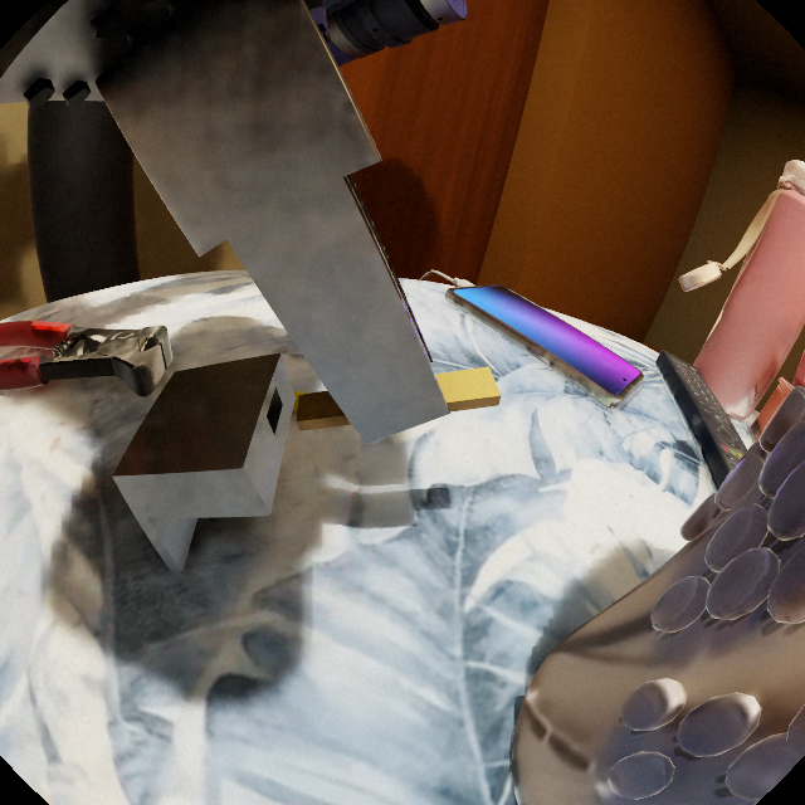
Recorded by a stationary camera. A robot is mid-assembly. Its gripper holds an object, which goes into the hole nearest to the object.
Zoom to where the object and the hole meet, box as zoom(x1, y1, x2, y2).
zoom(220, 360, 350, 490)
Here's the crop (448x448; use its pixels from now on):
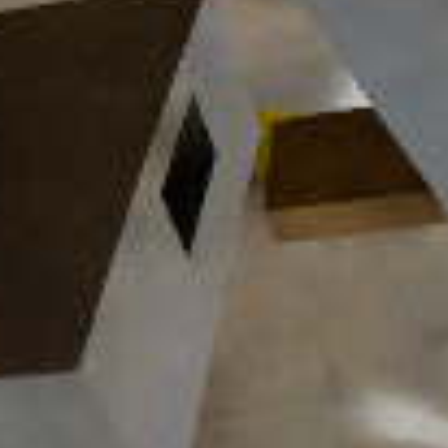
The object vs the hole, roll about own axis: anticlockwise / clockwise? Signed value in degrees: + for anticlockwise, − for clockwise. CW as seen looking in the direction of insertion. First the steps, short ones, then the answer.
Across its leading end, its midline runs from (270, 228) to (273, 138)
Matched to the hole, that would run from (267, 220) to (276, 146)
So it's rolled about 12° anticlockwise
Final answer: 12
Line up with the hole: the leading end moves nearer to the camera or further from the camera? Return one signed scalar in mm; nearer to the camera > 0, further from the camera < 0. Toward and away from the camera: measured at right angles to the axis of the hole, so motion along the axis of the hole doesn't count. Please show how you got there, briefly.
Leading end at (271, 182), hole at (190, 173)
Gap along the axis ≈ 4.4 mm
Pushed straight in, it lands at (210, 189)
Its miss has a component of 18.1 px further from the camera
Scale that way ≈ 4.98 px/mm
Offset = 18.1 / 4.98 = 3.6 mm
Final answer: 3.6
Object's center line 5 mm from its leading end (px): (344, 172)
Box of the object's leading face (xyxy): [263, 121, 280, 244]
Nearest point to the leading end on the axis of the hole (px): (253, 165)
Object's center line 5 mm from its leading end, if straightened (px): (343, 173)
